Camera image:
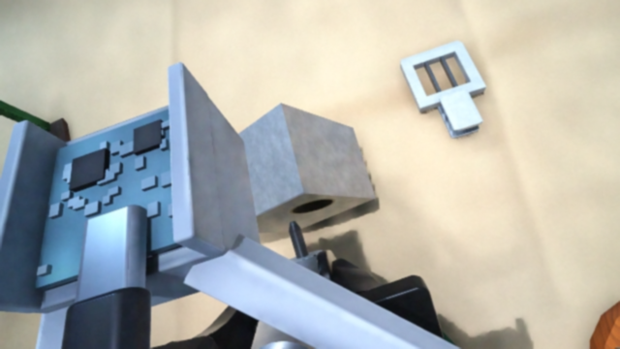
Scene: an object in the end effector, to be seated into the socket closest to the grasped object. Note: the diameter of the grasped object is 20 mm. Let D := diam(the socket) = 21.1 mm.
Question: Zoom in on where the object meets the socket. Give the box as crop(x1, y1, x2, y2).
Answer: crop(230, 160, 390, 320)
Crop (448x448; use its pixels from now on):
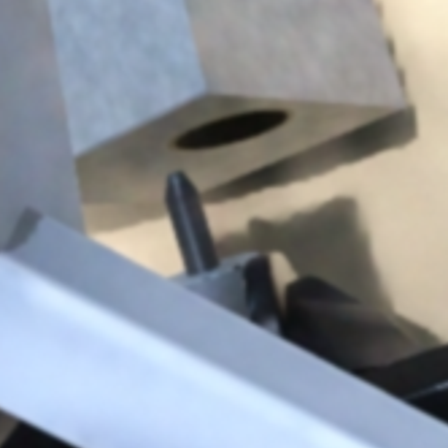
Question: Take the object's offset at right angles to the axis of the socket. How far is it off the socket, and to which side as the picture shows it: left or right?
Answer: 11.6 mm to the left
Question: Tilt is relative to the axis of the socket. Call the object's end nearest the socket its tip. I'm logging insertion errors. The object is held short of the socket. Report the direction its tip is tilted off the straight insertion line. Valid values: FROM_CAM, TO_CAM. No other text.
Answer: TO_CAM
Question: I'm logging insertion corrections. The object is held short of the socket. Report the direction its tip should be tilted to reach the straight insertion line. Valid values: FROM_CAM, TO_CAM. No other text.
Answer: FROM_CAM
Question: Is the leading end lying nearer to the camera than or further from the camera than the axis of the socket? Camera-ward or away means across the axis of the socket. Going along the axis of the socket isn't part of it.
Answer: Nearer
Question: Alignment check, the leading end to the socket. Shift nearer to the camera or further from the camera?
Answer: Further
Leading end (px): (174, 172)
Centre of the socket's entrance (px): (231, 130)
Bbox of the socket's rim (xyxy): [174, 110, 288, 149]
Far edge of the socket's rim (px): (233, 143)
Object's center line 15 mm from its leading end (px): (199, 257)
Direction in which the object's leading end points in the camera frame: [-0.30, -0.95, 0.10]
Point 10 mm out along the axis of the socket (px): (245, 184)
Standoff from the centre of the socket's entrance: 5.8 mm
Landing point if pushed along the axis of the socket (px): (167, 140)
